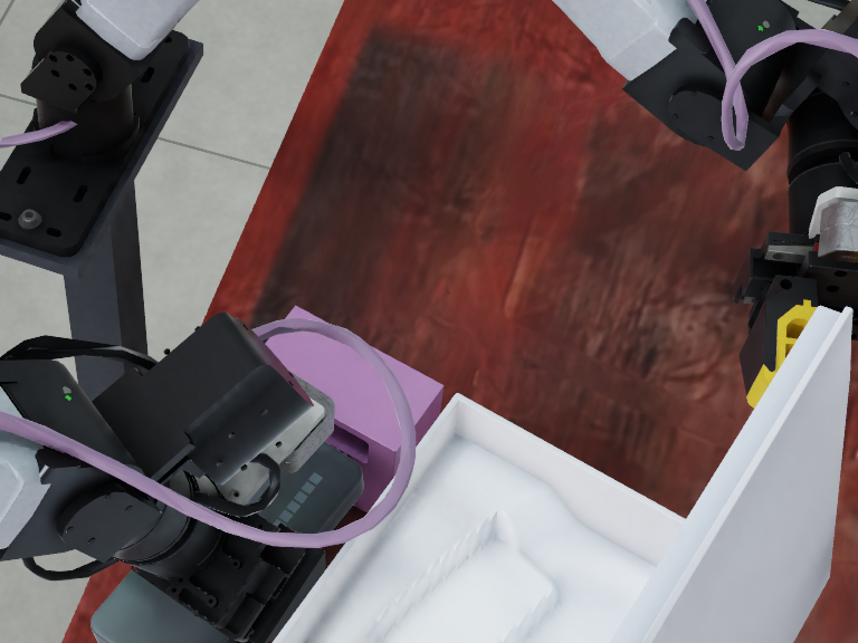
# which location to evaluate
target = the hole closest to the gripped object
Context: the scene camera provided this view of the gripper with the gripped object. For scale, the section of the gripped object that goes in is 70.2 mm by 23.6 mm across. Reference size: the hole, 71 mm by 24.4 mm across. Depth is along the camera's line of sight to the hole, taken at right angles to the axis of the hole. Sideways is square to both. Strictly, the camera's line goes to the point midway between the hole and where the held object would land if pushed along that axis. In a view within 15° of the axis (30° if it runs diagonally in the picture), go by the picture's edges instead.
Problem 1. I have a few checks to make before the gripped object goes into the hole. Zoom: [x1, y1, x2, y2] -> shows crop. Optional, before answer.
[0, 233, 410, 643]
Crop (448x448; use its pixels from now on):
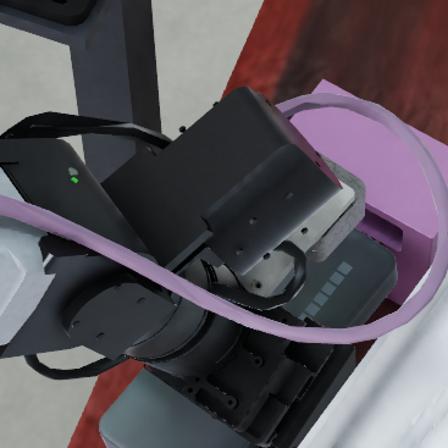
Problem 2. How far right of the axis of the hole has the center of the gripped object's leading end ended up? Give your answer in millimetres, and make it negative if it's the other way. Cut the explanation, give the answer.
9.4
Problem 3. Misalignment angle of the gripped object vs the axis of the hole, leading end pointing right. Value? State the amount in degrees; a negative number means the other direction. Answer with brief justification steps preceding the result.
Leading end at (350, 231)
50 mm back along its center line: (291, 302)
If it were straight, that would be at (298, 301)
The difference has a component of 5.0 px left
At about 1.93 px/mm, that's 5.0 / 1.93 = 2.6 mm
Its back end leans asin(2.6 / 50) = 3° that way, so its leading end points right
=> 3
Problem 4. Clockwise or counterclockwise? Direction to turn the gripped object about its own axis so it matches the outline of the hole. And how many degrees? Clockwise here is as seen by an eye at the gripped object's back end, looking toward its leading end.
3 degrees clockwise
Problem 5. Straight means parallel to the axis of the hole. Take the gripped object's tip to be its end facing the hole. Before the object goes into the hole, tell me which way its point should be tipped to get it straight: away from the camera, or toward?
Away
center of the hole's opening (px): (345, 209)
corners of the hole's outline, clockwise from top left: (289, 166), (403, 229), (401, 253), (289, 190)
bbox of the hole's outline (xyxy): [289, 166, 403, 253]
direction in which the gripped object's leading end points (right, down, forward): [0.59, -0.71, 0.39]
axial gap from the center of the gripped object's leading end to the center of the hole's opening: 7.2 mm
